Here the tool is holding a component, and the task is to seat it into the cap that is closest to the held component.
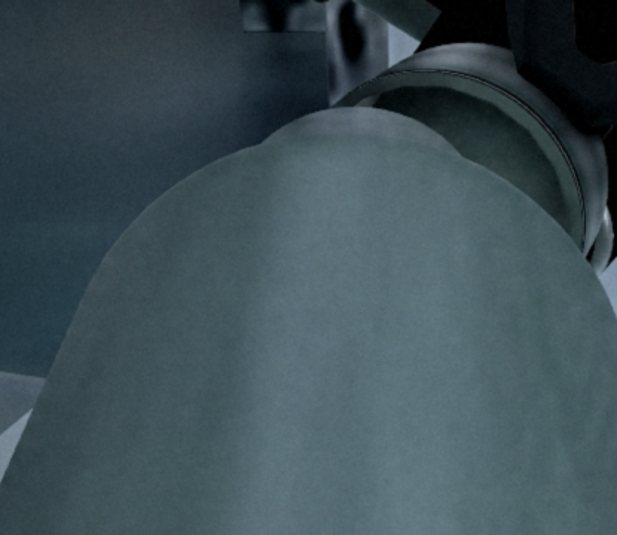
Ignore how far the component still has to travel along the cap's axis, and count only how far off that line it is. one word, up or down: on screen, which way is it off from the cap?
up
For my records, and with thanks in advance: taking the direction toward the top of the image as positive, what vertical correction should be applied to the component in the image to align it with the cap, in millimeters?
-1.4 mm
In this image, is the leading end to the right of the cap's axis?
no
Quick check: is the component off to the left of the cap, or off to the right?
It's off to the left.
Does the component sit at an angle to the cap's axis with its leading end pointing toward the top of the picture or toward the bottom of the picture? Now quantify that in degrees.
9° up
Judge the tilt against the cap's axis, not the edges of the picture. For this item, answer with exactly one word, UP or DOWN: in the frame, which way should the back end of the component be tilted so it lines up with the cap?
UP
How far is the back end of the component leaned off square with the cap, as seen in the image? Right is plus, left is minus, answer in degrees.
18°
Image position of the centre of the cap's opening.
[428, 222]
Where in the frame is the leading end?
[355, 225]
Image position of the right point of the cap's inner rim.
[570, 241]
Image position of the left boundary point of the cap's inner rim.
[299, 203]
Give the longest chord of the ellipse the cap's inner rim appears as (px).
277
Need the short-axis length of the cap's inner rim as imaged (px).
251
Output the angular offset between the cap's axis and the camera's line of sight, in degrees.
25
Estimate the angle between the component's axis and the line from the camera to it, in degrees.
29
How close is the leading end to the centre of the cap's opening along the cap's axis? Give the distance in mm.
10.0 mm
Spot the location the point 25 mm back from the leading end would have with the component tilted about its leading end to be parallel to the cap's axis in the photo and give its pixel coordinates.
[296, 278]
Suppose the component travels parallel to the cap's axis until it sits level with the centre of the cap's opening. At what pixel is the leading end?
[375, 207]
